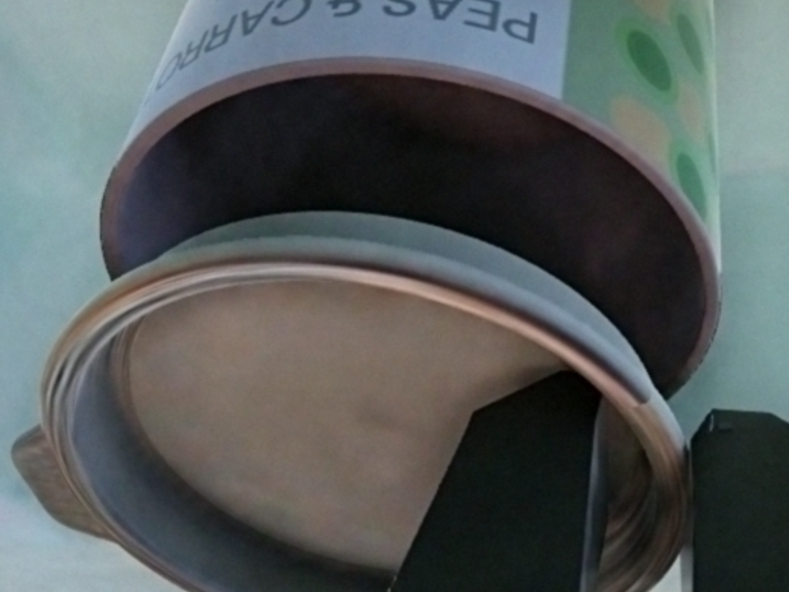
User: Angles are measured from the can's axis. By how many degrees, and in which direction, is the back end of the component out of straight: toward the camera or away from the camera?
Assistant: 4.6°, toward the camera
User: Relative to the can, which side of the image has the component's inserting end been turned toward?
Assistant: Right
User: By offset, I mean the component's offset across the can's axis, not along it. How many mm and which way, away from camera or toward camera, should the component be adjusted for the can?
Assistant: 11.5 mm toward the camera.
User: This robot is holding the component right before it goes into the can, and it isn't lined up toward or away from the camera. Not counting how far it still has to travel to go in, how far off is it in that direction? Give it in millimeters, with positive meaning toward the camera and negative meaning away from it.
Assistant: -11.5 mm
